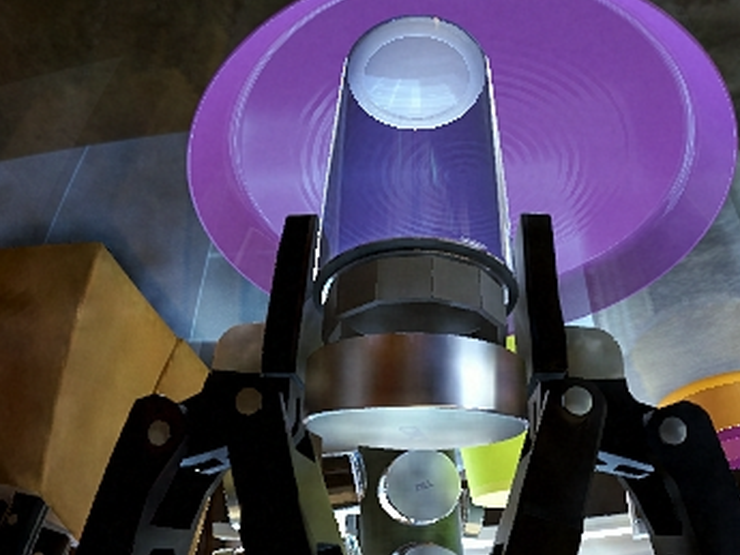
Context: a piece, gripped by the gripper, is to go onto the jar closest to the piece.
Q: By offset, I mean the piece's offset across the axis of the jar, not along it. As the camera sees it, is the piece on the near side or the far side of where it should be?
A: the far side
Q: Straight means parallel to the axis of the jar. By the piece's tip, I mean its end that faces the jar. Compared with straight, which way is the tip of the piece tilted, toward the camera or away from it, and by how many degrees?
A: Toward the camera, 7°
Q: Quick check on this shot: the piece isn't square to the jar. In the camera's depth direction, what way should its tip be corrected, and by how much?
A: Away from the camera, 7°
